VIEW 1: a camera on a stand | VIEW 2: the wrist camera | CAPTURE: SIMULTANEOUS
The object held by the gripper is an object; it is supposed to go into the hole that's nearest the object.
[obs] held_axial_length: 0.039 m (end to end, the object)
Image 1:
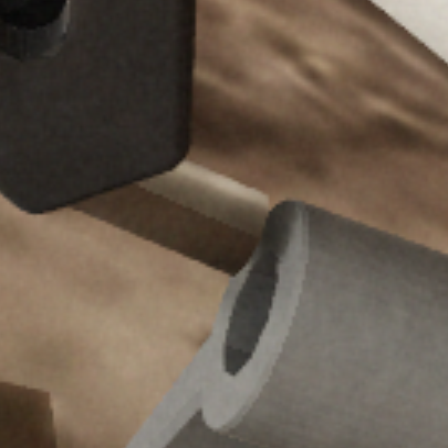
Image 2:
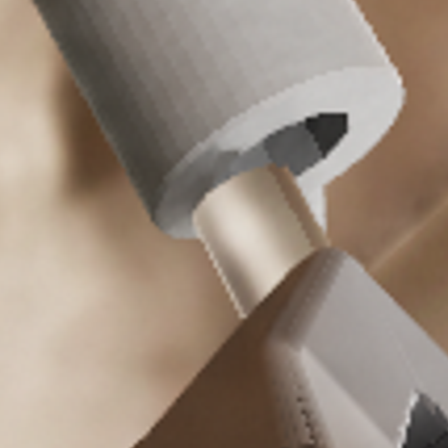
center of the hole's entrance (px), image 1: (250, 312)
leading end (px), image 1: (247, 234)
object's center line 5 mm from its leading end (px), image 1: (195, 212)
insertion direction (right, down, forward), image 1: [0.91, 0.34, 0.24]
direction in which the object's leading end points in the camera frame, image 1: [0.88, 0.40, 0.27]
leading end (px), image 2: (241, 197)
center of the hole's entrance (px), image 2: (281, 158)
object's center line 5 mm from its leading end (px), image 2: (272, 255)
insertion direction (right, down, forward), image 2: [-0.48, -0.78, 0.40]
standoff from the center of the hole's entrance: 2.8 mm
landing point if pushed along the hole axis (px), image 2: (223, 165)
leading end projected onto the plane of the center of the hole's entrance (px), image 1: (277, 245)

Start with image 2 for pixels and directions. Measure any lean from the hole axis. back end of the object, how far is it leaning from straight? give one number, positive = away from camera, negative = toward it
-4°

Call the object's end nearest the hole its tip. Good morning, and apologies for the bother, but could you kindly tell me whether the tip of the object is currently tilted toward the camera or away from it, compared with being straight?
Away

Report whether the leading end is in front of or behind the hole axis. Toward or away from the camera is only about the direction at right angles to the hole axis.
in front

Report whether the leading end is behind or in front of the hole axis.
in front
